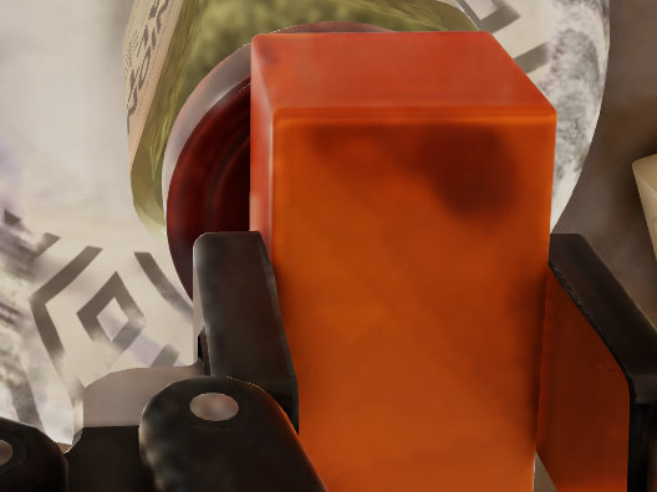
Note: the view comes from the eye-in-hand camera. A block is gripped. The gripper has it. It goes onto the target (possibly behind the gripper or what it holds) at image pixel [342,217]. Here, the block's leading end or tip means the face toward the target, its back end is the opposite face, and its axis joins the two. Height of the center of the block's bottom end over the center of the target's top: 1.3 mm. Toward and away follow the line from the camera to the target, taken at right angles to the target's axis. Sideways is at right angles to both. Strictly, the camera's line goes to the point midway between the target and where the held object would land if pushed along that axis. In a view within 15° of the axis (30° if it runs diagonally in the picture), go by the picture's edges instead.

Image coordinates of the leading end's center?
(364, 261)

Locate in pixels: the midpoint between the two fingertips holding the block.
(387, 304)

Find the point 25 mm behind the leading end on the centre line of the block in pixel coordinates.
(399, 359)

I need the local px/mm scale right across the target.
8.2

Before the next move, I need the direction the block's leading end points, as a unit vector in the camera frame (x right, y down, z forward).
[0.01, -0.27, 0.96]

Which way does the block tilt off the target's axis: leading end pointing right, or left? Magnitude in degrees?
0°

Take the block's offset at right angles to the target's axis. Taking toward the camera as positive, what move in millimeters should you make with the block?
5.9 mm

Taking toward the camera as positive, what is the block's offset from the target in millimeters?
-5.9 mm

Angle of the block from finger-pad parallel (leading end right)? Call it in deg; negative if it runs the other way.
1
